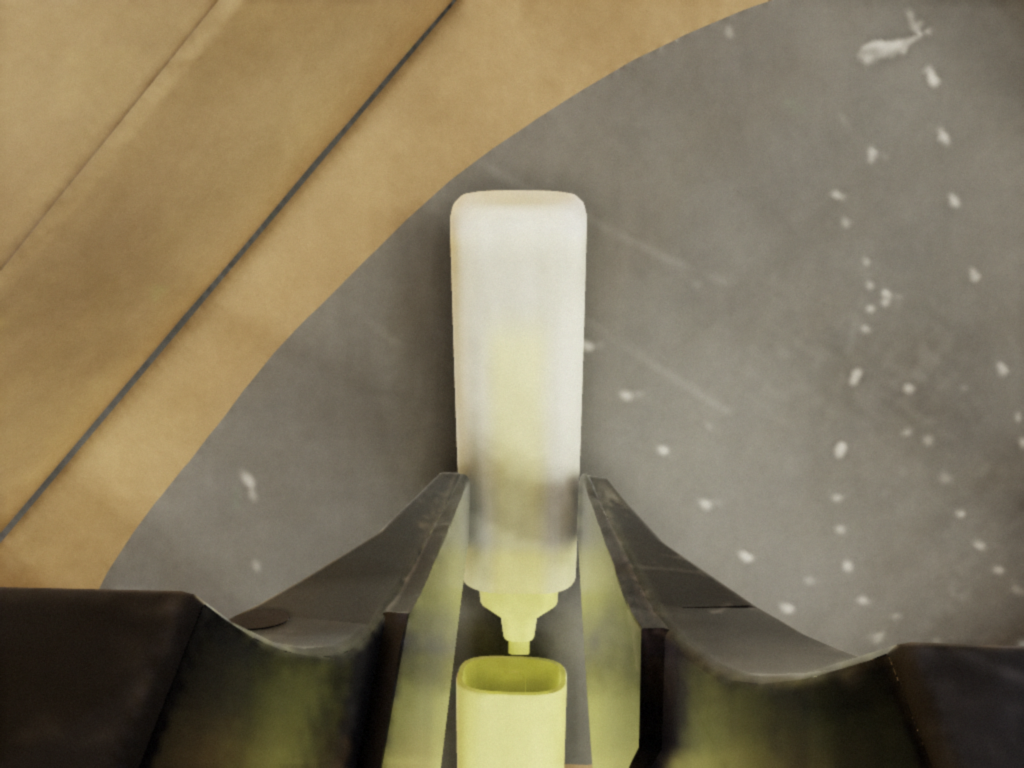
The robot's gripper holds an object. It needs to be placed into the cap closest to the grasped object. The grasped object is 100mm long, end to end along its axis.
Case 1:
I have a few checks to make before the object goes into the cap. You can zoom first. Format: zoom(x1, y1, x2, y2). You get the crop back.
zoom(430, 510, 660, 740)
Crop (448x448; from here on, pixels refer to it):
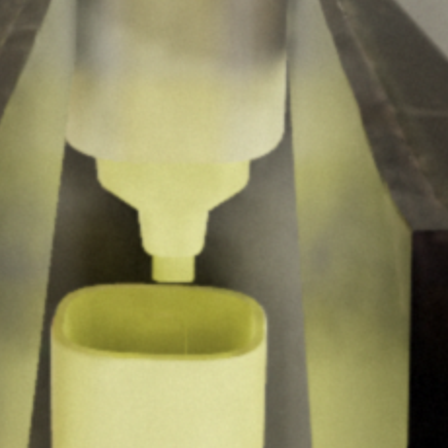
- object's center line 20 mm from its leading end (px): (173, 137)
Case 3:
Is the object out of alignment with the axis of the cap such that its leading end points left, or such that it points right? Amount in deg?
1° right
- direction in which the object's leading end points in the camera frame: [0.00, 0.91, 0.42]
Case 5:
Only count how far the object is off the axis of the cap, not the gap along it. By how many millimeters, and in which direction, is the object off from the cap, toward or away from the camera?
4.2 mm away from the camera
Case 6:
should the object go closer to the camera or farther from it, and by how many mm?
closer to the camera, 4.2 mm
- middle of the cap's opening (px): (159, 320)
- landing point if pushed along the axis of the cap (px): (173, 300)
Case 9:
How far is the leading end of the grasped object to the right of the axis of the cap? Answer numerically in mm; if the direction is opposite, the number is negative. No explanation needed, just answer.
1.5
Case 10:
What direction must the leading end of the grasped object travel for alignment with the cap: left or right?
left
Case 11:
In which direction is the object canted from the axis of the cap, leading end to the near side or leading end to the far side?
far side
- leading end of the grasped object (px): (173, 278)
